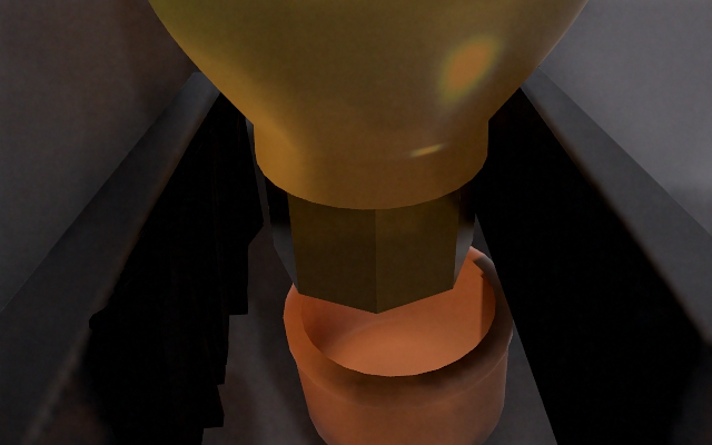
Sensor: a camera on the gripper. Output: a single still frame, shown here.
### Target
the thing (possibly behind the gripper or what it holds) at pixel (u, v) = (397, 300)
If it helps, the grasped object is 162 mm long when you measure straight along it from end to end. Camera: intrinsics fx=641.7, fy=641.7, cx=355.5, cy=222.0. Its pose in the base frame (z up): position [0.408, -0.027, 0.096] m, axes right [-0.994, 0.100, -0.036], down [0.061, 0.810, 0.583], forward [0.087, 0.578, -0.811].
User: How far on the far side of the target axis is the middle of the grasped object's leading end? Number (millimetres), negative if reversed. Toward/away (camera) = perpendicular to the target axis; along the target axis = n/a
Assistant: 2
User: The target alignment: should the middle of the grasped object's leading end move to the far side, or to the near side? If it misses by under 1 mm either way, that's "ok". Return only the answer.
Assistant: Near side
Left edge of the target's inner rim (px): (300, 309)
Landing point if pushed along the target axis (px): (378, 293)
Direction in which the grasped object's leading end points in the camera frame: [0.03, 0.80, 0.61]
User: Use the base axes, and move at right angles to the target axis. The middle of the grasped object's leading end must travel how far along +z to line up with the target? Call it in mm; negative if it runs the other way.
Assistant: 2
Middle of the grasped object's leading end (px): (373, 244)
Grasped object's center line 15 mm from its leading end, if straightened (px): (362, 143)
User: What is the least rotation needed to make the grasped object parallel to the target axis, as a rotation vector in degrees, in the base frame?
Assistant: [1, 0, 4]
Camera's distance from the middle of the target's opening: 8.8 cm
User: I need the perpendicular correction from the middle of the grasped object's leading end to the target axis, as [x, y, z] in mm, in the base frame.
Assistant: [-2.5, 0.0, 1.5]
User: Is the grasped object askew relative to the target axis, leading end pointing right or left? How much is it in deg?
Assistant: 4 deg left
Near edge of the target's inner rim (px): (405, 376)
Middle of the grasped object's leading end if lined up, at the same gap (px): (392, 250)
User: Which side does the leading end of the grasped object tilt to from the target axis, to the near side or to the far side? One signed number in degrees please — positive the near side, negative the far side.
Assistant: -1
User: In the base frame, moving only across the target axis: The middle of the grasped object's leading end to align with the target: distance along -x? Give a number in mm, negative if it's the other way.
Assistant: 3
